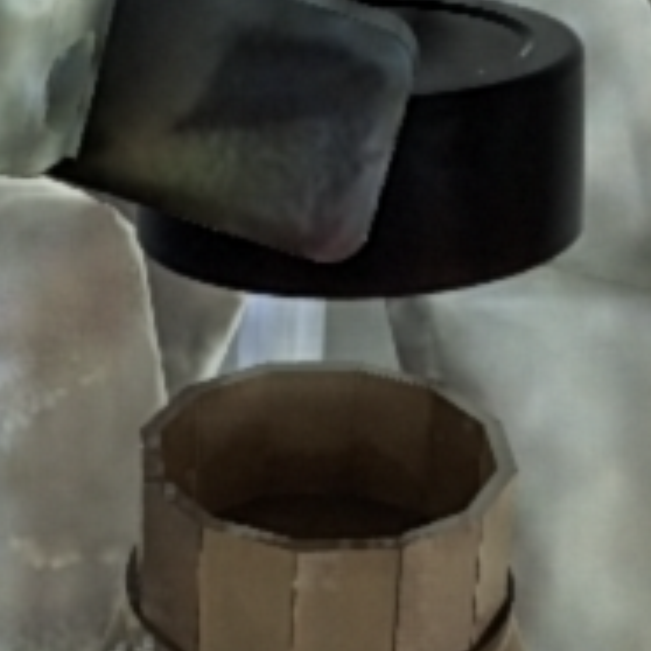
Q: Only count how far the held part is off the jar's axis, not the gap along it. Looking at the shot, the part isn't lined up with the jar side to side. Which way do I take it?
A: Left
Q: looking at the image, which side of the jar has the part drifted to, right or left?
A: right
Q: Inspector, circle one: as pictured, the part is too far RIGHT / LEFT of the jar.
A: Right
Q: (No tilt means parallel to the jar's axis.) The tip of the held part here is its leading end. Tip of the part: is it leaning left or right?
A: Right.
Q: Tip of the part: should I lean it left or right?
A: Left.
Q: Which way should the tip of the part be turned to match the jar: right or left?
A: Left
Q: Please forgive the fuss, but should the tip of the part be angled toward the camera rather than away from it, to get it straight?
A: No
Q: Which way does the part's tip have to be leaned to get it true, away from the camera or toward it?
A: Away
